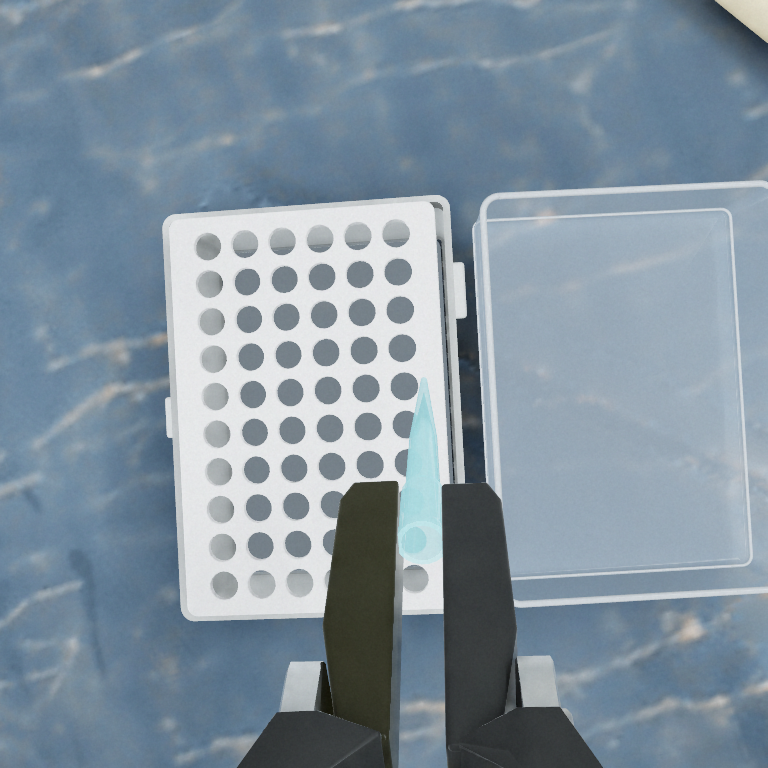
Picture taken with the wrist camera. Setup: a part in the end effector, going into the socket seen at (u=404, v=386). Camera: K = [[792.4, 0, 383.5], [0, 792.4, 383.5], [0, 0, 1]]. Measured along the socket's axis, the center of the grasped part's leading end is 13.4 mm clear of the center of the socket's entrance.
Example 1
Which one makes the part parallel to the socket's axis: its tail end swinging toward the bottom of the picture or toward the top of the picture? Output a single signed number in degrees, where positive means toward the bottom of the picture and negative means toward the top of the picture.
-25
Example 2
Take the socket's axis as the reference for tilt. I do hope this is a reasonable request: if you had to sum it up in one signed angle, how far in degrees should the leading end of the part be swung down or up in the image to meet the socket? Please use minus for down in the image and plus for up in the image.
-25°
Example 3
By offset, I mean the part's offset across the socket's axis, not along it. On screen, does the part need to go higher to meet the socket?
No
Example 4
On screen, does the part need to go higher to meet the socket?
No
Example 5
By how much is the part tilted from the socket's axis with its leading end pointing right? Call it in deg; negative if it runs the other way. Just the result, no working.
-1
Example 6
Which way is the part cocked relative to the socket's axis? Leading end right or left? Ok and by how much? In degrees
left, 1°
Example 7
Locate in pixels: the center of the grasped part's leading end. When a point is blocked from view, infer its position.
(423,379)
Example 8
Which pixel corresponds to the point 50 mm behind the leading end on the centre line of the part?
(422,483)
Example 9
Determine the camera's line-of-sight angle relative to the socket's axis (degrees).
3°
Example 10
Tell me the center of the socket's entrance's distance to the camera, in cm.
21.7 cm
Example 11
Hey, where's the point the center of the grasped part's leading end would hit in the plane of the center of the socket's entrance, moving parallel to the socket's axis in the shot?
(425,380)
